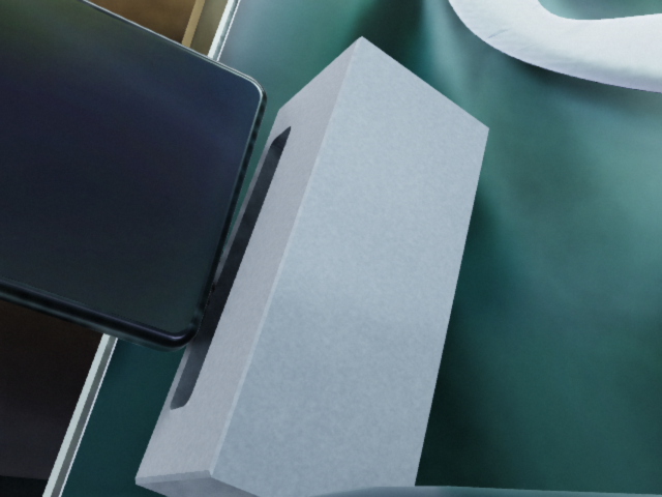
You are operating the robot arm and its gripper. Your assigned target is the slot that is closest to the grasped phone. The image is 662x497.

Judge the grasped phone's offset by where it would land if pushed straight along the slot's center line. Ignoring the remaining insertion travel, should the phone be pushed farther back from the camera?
No.
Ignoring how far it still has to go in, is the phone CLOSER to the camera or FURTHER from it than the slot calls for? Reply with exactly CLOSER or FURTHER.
FURTHER
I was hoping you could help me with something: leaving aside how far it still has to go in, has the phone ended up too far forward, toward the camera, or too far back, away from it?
back
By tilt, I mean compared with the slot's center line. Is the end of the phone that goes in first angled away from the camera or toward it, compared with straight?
toward
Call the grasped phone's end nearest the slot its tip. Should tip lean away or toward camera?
away
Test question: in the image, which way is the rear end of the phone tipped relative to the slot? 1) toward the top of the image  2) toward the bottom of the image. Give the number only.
2
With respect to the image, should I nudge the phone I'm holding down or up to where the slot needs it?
down
